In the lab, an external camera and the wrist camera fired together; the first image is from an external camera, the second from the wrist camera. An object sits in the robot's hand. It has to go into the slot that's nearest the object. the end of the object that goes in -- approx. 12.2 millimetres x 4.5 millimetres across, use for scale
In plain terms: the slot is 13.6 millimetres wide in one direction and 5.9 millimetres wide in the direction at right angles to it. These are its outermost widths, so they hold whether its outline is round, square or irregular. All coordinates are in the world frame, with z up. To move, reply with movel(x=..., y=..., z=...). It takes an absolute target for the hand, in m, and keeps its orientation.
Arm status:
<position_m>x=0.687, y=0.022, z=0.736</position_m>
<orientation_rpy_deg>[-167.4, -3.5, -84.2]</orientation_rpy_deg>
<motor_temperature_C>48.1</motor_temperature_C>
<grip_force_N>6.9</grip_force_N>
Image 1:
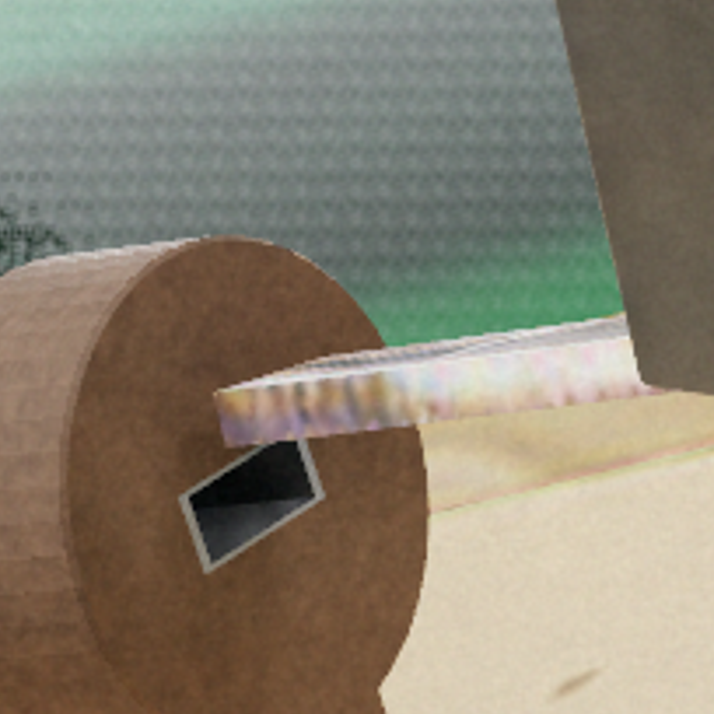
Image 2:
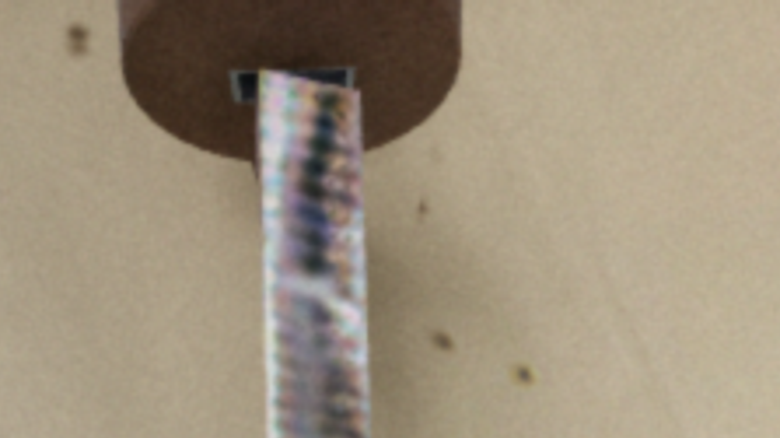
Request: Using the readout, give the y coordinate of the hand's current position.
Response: 0.022
